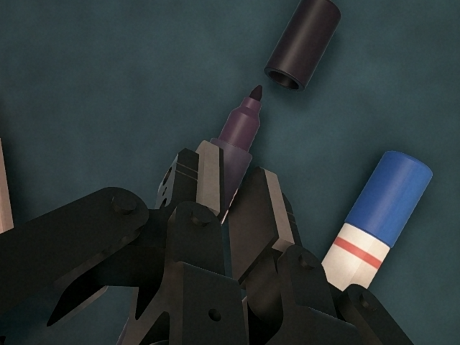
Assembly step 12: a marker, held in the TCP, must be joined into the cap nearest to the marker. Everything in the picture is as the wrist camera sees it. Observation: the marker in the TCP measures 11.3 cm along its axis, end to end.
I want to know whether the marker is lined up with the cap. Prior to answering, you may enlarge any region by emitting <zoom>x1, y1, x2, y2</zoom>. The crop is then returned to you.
<zoom>200, 10, 370, 180</zoom>
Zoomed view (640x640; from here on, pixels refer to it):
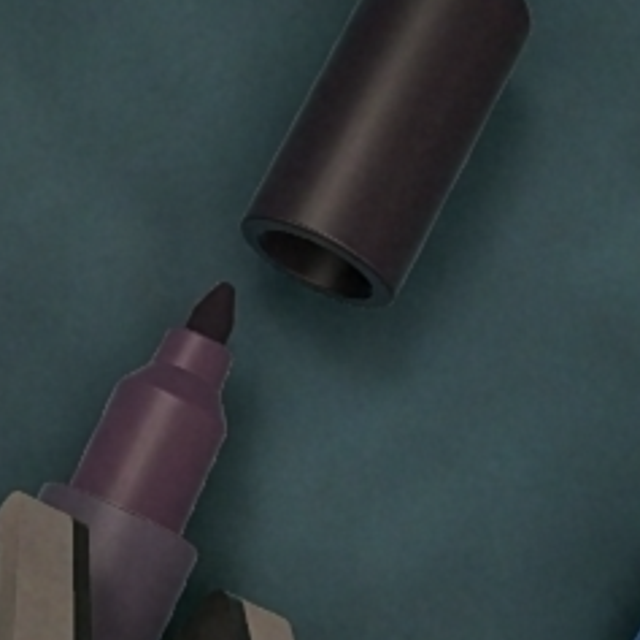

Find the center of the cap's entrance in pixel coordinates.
[315, 265]

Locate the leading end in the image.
[228, 284]

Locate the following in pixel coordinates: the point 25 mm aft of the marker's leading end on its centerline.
[123, 513]

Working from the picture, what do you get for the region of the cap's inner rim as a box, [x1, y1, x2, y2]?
[259, 231, 371, 298]

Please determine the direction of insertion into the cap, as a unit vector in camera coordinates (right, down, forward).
[0.47, -0.88, 0.05]

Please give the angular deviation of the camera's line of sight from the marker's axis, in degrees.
73 degrees

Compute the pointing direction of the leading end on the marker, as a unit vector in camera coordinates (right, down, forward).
[0.41, -0.91, 0.07]

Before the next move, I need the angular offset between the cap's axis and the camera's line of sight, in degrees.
73 degrees

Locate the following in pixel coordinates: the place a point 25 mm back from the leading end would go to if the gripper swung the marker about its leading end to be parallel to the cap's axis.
[110, 507]

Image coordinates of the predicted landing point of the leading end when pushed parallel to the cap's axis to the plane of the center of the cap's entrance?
[260, 222]

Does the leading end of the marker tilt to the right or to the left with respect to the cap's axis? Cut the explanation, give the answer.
Left

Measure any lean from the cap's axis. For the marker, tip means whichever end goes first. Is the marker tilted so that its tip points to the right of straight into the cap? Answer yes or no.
no

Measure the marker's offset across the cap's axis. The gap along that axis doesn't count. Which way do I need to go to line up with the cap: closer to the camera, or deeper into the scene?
Deeper into the scene.

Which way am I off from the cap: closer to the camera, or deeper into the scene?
Closer to the camera.
